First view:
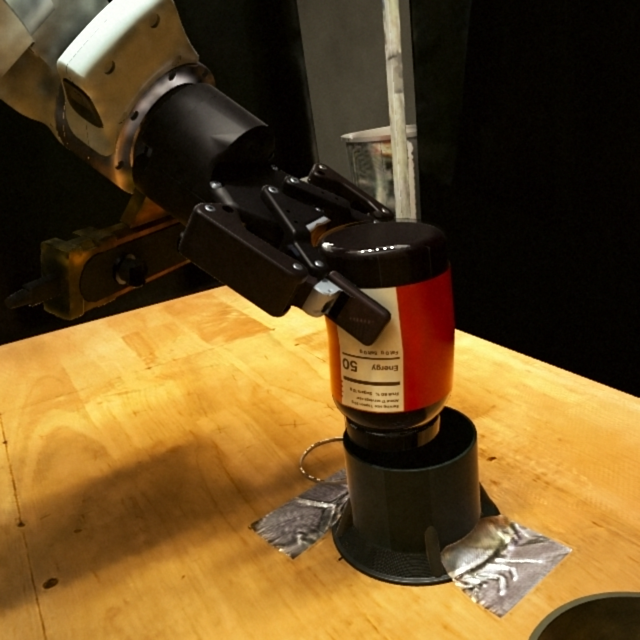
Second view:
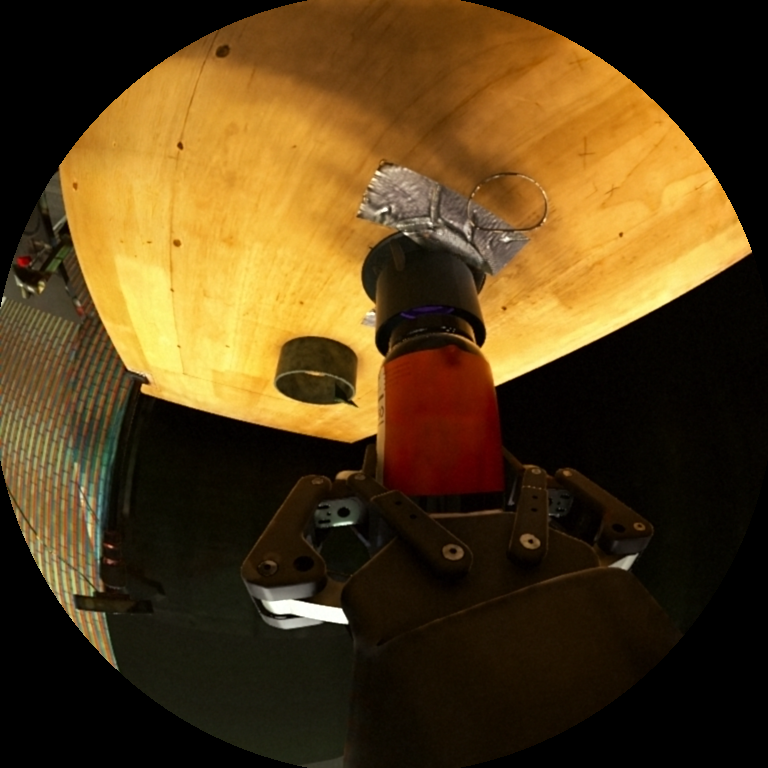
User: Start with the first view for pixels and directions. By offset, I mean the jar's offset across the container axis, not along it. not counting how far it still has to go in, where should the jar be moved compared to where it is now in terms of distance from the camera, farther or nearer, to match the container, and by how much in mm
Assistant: nearer, 2 mm
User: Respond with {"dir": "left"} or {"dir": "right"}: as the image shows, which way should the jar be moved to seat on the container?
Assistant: {"dir": "right"}
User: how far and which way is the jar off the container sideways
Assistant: 10 mm left
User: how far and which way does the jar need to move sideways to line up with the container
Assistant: 10 mm right
